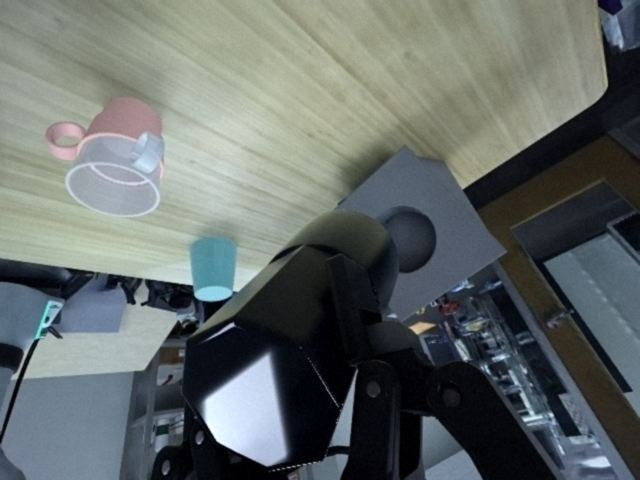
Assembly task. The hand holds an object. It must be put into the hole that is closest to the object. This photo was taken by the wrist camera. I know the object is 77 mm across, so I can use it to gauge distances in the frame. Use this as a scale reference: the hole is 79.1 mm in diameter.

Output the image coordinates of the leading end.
(343, 262)

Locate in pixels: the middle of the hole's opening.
(399, 239)

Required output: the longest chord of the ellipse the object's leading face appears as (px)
108

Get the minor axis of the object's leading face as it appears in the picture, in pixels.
99

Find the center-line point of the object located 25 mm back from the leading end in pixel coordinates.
(335, 274)

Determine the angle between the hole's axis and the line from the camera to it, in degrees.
13

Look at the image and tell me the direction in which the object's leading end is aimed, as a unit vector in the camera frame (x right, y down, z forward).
[0.29, -0.24, 0.93]

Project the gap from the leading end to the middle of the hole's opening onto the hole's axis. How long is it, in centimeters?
Hard to tell when looking along the axis: about 12.00 to 15.60 cm. A side view would settle it.

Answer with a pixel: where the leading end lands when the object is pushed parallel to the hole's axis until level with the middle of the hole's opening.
(393, 263)

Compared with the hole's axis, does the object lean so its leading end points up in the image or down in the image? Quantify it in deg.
19° up

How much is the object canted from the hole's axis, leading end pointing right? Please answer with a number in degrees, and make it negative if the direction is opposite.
-10

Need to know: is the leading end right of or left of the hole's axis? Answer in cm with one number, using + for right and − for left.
-0.76

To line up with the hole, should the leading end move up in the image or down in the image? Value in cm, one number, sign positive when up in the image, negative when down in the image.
2.80

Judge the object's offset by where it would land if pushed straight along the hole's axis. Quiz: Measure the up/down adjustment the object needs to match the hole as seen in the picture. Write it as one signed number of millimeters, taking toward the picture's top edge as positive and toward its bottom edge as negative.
+28.0 mm
